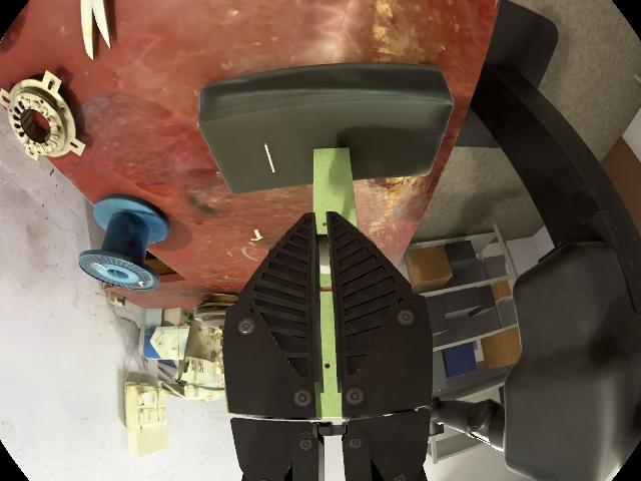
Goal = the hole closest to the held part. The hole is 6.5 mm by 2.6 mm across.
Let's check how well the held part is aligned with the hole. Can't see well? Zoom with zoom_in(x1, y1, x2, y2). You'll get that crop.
zoom_in(270, 210, 380, 320)
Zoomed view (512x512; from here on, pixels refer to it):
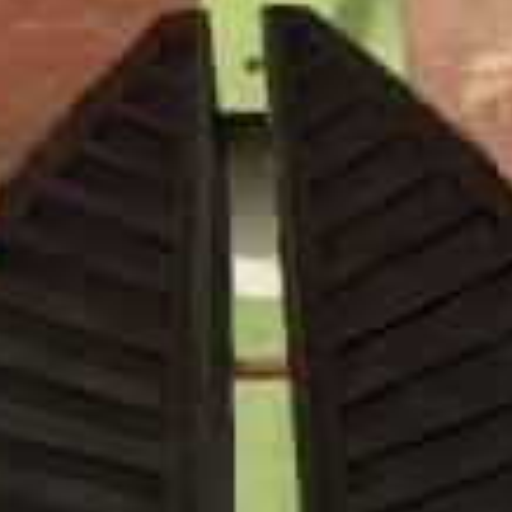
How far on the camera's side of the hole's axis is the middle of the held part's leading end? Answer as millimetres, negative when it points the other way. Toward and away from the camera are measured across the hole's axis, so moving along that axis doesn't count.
-5.4
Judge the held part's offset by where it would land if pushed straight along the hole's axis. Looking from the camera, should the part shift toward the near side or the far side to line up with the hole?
Near side
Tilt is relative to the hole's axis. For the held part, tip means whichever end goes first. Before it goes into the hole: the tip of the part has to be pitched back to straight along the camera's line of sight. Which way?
Away from the lens
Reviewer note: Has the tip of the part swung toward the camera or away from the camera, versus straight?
The tip has swung 5° toward the camera.
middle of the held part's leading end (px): (261, 291)
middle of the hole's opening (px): (260, 368)
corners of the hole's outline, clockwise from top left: (233, 359), (286, 357), (287, 378), (234, 379)
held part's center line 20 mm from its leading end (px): (252, 203)
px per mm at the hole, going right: 8.1
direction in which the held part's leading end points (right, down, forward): [0.06, 0.55, 0.83]
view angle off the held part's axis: 27°
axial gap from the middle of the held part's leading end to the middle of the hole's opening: 12.2 mm
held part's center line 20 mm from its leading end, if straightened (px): (252, 219)
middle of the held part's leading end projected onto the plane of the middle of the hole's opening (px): (265, 326)
